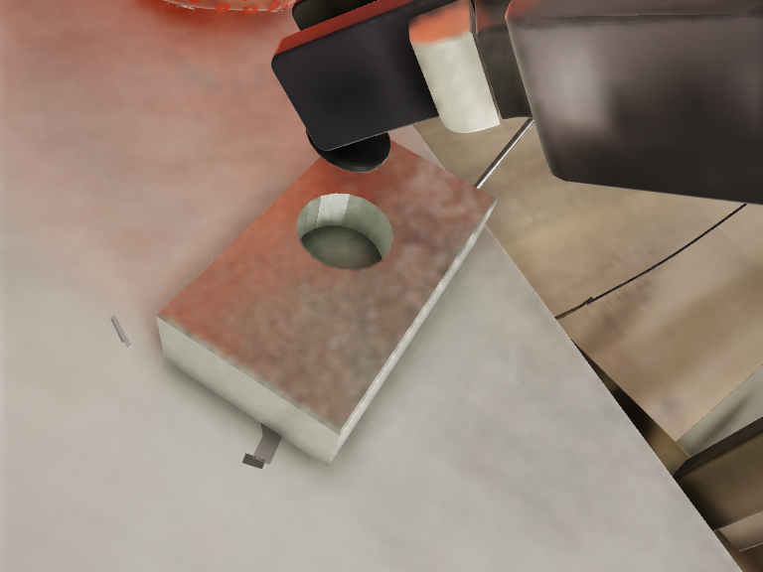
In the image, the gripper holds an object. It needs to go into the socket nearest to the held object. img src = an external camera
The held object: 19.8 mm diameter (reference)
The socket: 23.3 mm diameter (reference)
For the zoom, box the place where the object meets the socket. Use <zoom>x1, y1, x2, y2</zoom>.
<zoom>250, 40, 490, 280</zoom>
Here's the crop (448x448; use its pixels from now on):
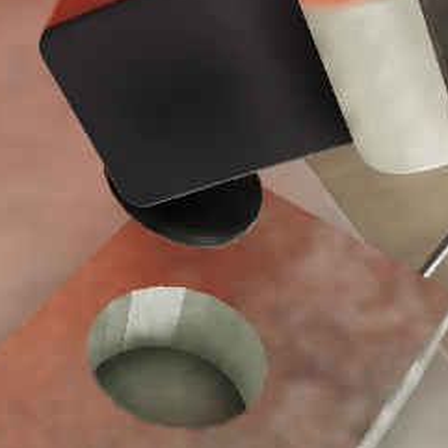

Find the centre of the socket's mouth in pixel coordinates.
(177, 354)

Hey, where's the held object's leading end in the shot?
(179, 187)

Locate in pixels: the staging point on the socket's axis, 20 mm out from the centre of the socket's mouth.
(203, 244)

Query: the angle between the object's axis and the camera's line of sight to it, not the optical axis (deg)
50°

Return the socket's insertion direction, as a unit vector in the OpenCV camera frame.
[-0.20, 0.55, 0.81]

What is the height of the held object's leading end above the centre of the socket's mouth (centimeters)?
1.76 cm

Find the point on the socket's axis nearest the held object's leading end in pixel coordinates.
(200, 259)

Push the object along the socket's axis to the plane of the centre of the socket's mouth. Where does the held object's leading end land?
(160, 285)

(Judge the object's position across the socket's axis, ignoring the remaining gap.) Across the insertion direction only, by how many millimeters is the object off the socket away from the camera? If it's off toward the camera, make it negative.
+11.2 mm

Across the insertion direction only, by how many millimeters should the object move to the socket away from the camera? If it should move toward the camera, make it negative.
-11.2 mm

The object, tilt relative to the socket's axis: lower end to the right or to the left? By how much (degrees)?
Left, 12°
